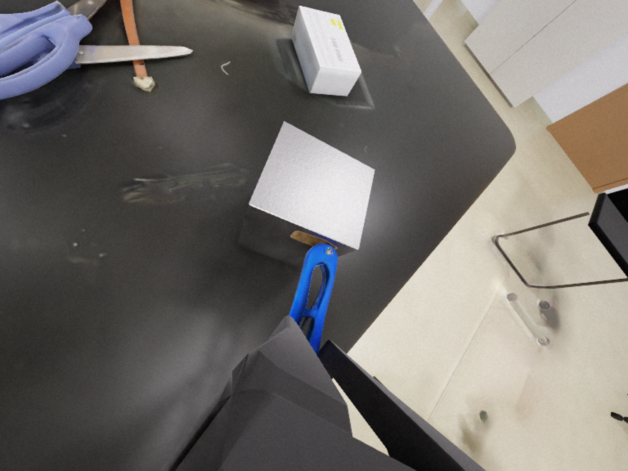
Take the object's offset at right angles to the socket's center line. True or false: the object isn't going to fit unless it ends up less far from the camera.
False

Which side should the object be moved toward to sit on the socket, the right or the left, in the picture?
left

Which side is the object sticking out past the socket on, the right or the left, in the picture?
right
